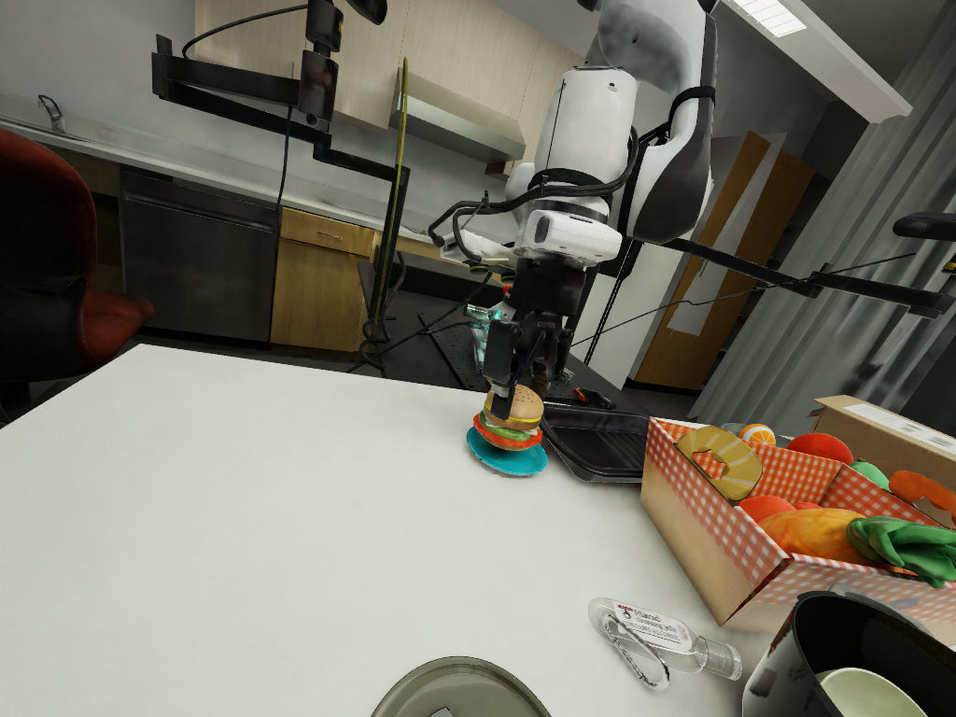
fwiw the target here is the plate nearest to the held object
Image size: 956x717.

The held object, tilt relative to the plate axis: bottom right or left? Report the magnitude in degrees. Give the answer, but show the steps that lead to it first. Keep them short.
Bottom at (505, 437)
50 mm back along its center line: (515, 399)
If it were straight, that would be at (518, 401)
The difference has a component of 3.0 px left
At about 0.88 px/mm, that's 3.0 / 0.88 = 3.4 mm
Its tail end leans asin(3.4 / 50) = 4° that way, so its bottom points right
Final answer: right, 4 degrees

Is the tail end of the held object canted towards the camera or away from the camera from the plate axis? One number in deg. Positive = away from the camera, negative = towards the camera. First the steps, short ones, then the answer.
If it were straight, the held object would be seen about 61° from end-on
It's seen about 64° from end-on
Its tail end leans 64 - 61 = 3° away from the camera, so its bottom points towards the camera
Final answer: +3

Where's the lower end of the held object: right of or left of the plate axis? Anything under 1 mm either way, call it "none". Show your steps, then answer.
Bottom at (505, 437), plate at (507, 446)
Gap along the axis ≈ 8.1 mm
Pushed straight in, it lands at (503, 443)
Its miss has a component of 4.5 px left
Scale that way ≈ 0.85 px/mm
Offset = 4.5 / 0.85 = 5.3 mm
Final answer: left
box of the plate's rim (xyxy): [468, 423, 545, 472]
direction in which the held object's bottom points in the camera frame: [-0.22, 0.94, 0.27]
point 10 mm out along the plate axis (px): (509, 439)
